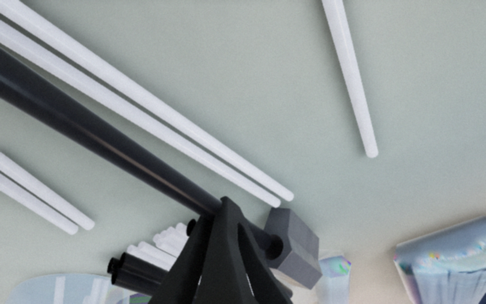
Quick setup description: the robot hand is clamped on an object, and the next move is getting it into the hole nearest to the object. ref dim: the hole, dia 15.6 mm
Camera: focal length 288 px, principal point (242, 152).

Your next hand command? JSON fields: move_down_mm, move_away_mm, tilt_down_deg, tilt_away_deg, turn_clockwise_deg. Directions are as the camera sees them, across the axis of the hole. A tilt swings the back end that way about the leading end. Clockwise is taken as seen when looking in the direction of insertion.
{"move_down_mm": -0.2, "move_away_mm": -6.1, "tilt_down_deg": -2, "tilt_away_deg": 0, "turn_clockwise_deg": 0}

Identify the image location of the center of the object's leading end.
(263, 241)

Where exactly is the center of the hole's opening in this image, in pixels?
(271, 246)

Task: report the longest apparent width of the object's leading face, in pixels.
18 px

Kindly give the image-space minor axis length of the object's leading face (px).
15 px

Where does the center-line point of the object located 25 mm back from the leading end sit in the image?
(242, 228)

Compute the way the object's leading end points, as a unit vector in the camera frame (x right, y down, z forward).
[0.51, 0.51, 0.69]

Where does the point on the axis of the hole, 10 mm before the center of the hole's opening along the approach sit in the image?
(264, 241)

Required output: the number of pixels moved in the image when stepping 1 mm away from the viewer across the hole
1.4

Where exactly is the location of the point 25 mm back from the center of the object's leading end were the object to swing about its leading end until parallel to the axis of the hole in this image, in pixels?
(243, 227)

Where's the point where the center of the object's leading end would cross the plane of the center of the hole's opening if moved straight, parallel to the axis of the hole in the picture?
(264, 242)
